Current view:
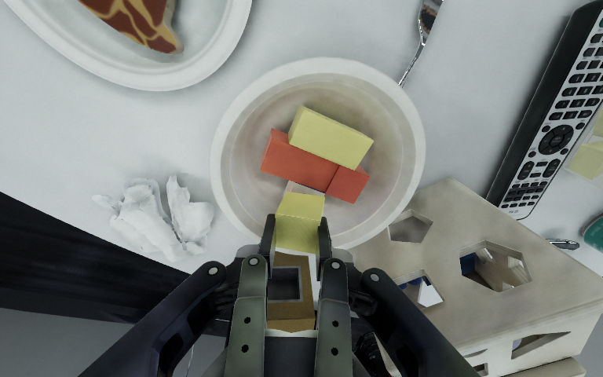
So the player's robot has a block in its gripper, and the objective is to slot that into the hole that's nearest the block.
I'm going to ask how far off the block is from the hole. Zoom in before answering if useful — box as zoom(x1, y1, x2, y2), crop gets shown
zoom(190, 140, 370, 320)
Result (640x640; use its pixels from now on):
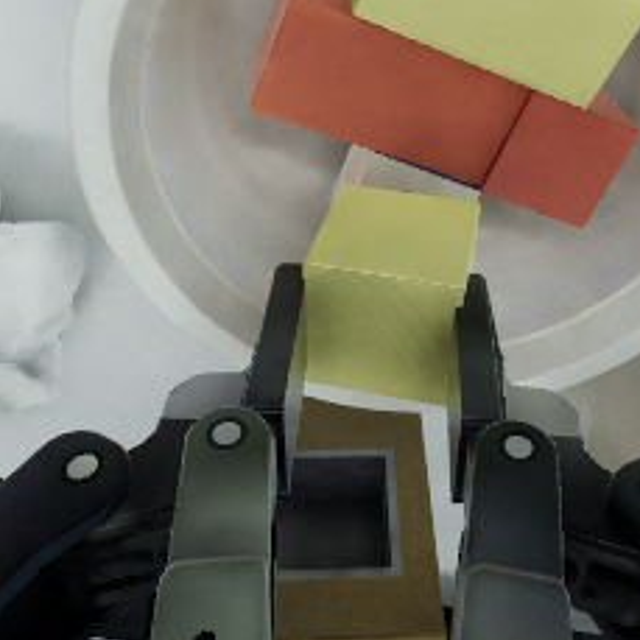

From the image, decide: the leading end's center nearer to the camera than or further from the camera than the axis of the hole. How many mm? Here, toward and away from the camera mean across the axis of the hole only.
0 mm

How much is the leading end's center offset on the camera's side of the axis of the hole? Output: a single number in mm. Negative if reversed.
0

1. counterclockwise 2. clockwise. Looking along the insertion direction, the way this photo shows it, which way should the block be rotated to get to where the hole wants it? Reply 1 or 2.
1

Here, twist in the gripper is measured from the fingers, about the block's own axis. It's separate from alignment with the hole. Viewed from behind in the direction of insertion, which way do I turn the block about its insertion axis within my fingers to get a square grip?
Anticlockwise

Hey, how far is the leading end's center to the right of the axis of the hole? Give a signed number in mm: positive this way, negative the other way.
14

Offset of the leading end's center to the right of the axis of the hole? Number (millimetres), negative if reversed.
14

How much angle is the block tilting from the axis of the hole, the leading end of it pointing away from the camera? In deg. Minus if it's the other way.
-0.5

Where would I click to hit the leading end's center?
(390, 345)

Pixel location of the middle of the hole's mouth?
(325, 509)

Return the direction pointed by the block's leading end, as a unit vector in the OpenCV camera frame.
[-0.05, 0.87, 0.50]

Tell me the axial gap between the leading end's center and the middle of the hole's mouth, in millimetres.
57 mm

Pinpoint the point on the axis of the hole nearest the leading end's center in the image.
(326, 342)

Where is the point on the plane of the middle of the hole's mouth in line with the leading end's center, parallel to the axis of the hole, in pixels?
(380, 511)
